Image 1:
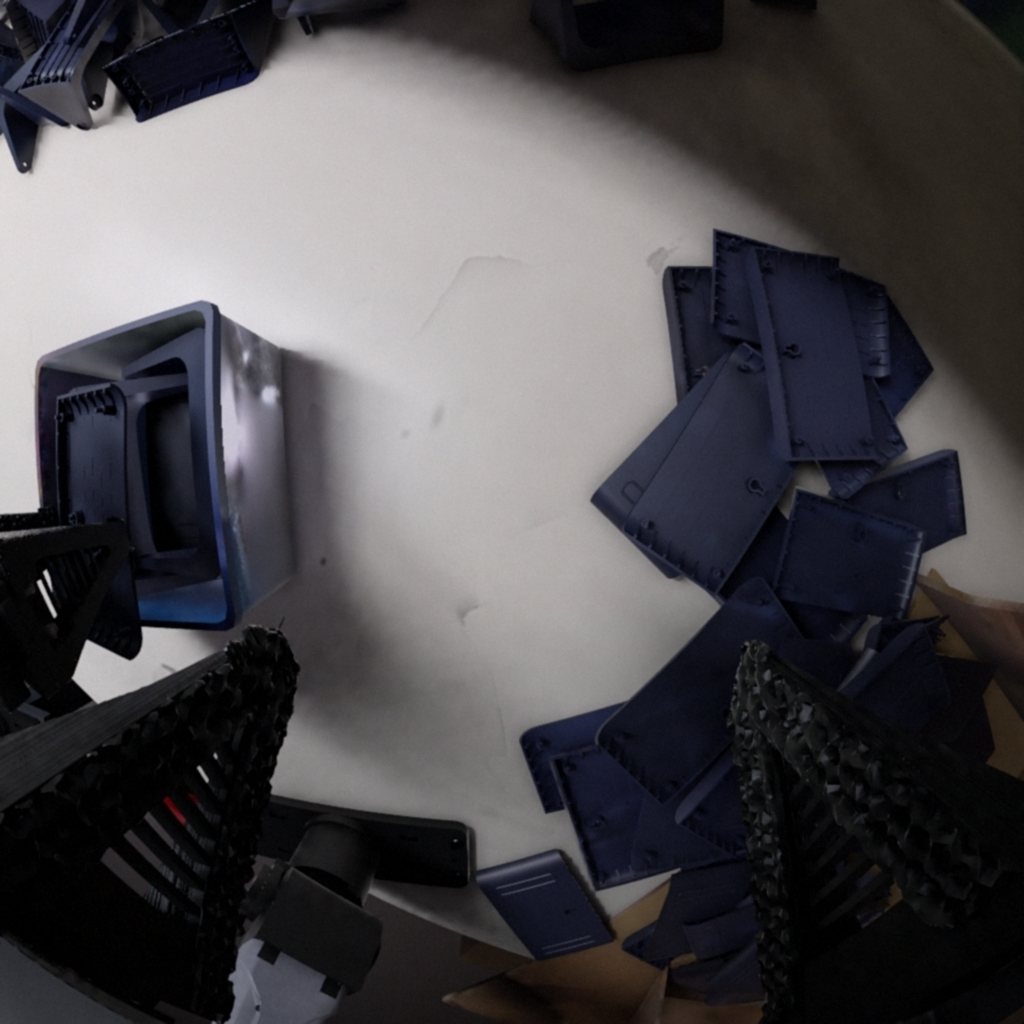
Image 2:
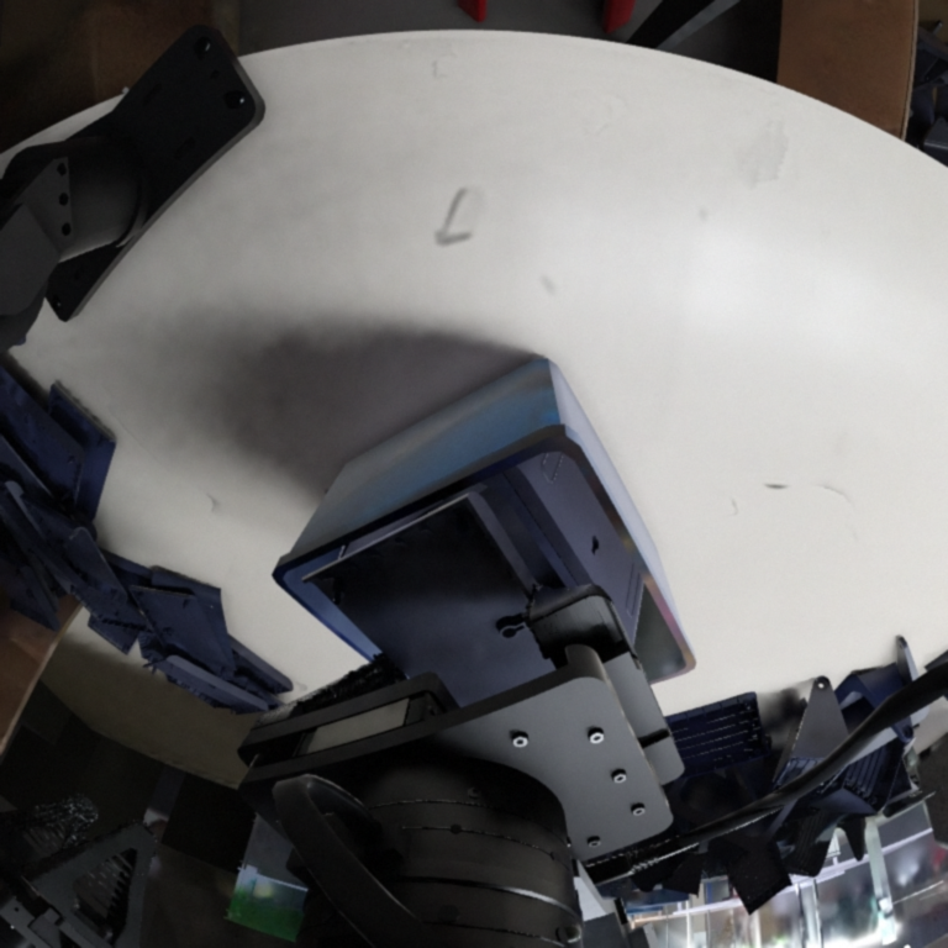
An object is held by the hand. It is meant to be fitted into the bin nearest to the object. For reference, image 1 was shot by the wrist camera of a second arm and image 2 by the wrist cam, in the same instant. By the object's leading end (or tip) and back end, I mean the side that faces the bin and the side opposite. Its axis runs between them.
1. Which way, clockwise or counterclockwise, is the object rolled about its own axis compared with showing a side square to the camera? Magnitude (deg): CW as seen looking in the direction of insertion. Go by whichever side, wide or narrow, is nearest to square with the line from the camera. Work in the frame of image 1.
8 deg clockwise
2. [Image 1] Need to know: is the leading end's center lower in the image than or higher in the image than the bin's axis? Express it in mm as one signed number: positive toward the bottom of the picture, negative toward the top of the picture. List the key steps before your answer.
Leading end at [97, 519], bin at [112, 477]
Gap along the axis ≈ 15.4 mm
Pushed straight in, it lands at [116, 516]
Its miss has a component of 39.0 px toward the bottom of the picture
Scale that way ≈ 1.79 px/mm
Offset = 39.0 / 1.79 = 21.8 mm
So: 21.8
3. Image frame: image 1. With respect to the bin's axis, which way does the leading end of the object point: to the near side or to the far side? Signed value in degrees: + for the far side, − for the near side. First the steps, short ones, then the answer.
If it were straight, the object would be seen about 48° from end-on
It's seen about 62° from end-on
Its back end leans 62 - 48 = 14° to the far side, so its leading end points to the near side
So: -14
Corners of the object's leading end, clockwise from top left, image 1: [69, 410], [128, 399], [145, 642], [83, 615]
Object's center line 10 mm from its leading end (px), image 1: [82, 522]
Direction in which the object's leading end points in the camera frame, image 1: [0.27, -0.11, 0.96]
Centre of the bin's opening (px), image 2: [498, 633]
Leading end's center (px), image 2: [470, 636]
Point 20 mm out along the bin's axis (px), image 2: [495, 668]
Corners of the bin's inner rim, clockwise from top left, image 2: [276, 574], [564, 442], [690, 667], [464, 724]
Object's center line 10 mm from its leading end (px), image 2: [473, 653]
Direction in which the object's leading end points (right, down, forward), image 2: [-0.11, -0.47, 0.87]
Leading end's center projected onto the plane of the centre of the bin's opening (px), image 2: [474, 608]
